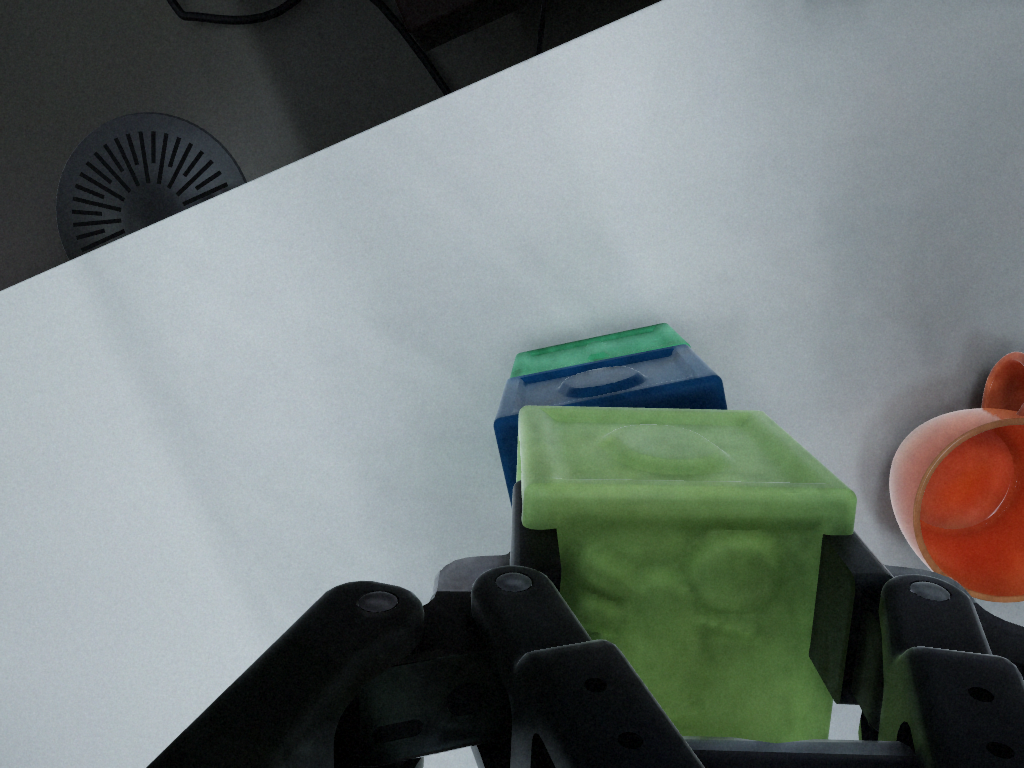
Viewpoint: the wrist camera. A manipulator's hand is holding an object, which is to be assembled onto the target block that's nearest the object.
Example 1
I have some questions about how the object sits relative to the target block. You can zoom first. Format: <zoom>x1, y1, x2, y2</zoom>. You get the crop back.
<zoom>430, 170, 980, 720</zoom>
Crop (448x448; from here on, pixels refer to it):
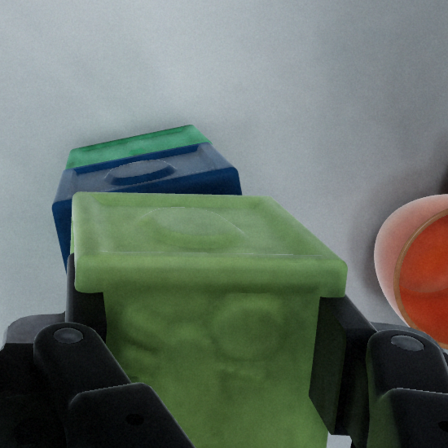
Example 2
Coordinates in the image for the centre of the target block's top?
x=160, y=276
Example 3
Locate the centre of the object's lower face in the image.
x=166, y=286
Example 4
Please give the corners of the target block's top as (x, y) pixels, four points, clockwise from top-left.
x=49, y=203, x=238, y=166, x=269, y=347, x=88, y=379
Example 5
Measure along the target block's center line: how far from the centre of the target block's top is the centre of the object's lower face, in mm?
9 mm
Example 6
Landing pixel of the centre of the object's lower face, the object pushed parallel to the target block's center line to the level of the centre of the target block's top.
x=164, y=276
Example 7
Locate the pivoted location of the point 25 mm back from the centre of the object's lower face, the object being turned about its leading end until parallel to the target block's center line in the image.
x=175, y=321
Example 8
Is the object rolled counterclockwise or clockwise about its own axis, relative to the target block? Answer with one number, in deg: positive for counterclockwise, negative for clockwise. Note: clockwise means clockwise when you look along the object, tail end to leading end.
-14
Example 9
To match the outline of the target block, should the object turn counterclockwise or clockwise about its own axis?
counterclockwise
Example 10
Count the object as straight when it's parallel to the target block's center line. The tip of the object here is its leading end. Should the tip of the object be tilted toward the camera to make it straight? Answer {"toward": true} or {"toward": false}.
{"toward": false}
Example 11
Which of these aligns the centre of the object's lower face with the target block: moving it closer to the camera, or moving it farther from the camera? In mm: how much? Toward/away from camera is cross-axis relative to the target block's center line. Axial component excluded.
0 mm
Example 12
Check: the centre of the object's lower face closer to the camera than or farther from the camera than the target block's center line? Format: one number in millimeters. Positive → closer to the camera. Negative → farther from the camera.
0
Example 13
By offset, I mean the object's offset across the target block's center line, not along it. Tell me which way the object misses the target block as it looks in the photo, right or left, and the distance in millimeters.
Right, 1 millimeter
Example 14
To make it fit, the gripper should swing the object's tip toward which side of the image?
Right
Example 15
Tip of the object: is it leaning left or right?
Left.
